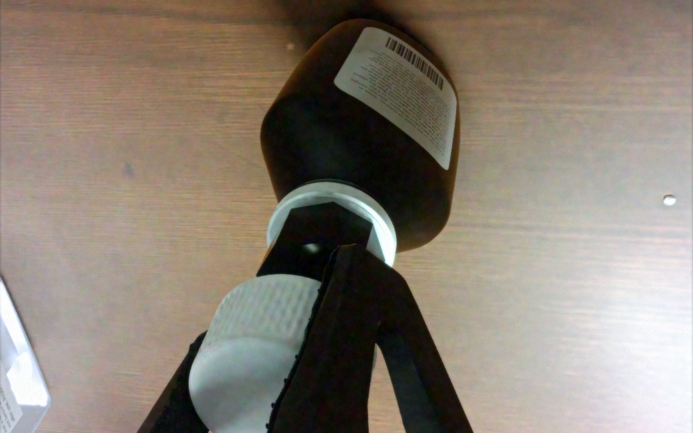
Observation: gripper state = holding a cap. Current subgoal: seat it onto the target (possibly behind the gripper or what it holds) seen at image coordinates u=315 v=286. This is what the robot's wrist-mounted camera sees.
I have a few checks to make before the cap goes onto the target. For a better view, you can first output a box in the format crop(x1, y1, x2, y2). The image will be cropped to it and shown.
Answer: crop(160, 113, 480, 433)
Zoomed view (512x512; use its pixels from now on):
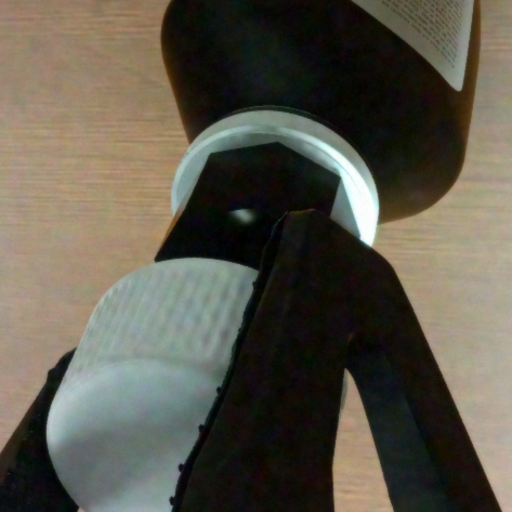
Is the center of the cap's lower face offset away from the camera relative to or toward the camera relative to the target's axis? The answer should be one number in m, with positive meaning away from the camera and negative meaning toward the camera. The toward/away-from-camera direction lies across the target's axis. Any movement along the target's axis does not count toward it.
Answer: -0.003
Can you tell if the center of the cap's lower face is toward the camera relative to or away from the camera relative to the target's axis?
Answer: toward
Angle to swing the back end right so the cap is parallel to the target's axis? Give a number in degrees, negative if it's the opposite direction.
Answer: -0.3
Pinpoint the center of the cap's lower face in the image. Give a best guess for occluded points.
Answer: [215, 366]
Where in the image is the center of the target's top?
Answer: [249, 277]
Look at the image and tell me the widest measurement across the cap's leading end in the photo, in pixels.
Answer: 267
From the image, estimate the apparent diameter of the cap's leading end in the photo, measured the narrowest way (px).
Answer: 198
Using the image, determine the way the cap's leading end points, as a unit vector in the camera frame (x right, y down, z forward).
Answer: [0.17, -0.52, 0.84]
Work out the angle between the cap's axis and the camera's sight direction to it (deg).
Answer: 42.9
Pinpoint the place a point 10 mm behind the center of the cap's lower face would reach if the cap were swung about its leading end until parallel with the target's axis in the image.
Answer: [193, 427]
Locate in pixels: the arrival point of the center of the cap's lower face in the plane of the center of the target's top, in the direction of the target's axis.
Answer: [253, 261]
